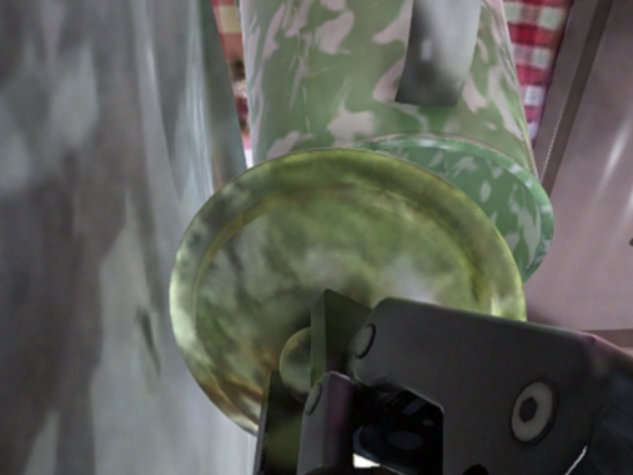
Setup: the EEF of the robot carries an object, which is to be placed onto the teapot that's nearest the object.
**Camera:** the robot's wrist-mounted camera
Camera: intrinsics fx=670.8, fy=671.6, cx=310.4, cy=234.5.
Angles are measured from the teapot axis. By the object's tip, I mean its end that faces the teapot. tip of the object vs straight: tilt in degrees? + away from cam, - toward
+30°

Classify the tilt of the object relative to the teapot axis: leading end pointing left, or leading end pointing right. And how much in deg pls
6° right

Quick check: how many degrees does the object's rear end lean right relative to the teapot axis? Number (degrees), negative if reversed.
-6

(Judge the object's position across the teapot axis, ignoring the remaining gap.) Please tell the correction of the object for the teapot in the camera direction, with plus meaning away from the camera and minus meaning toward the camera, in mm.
+16.5 mm

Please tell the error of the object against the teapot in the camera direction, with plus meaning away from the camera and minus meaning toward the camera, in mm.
-16.5 mm

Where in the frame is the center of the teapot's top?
(401, 250)

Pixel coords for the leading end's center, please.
(341, 315)

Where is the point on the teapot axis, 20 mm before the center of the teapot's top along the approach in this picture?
(408, 299)

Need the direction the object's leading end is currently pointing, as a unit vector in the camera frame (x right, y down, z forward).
[0.16, -0.32, 0.93]

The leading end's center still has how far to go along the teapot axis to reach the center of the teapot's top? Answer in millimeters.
35.5 mm

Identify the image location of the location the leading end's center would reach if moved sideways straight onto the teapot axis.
(414, 341)

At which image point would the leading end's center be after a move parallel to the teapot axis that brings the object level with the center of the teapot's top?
(336, 223)
